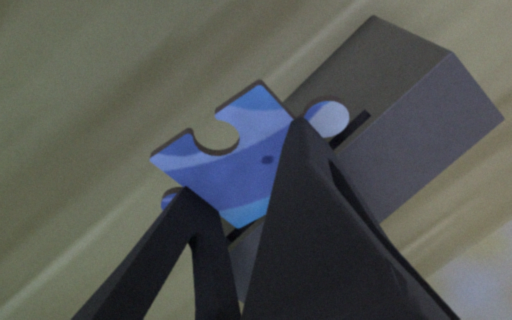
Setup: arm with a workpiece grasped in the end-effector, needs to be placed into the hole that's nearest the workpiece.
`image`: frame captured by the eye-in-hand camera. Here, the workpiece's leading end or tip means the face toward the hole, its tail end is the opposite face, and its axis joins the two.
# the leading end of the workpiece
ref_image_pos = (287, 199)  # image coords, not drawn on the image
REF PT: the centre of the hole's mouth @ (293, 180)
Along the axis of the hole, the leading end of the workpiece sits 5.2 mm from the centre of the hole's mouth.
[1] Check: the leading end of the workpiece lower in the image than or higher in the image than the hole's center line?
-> lower

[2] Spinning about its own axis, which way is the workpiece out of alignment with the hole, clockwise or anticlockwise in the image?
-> It's out clockwise.

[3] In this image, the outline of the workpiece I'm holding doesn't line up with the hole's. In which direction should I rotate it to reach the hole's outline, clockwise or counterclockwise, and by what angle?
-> Counterclockwise, 15°.

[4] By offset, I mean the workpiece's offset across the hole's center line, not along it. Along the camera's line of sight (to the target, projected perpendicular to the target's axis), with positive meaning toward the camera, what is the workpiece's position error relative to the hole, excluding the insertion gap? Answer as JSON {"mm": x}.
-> {"mm": 14.6}

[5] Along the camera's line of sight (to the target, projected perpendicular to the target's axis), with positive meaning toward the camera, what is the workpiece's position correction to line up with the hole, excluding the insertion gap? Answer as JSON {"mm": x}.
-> {"mm": -14.6}

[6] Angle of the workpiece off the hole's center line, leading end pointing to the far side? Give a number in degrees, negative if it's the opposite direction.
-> 9

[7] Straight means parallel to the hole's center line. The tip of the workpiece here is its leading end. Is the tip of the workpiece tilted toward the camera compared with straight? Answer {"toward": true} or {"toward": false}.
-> {"toward": false}

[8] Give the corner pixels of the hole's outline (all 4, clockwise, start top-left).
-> (225, 237), (364, 109), (371, 115), (226, 247)

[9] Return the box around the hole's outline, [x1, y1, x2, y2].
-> [225, 109, 371, 247]

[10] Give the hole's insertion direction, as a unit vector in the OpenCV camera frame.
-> [0.70, 0.59, 0.39]

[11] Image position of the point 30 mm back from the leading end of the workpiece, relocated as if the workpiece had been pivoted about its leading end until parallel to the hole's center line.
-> (216, 140)

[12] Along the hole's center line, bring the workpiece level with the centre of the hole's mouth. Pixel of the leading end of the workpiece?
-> (298, 208)
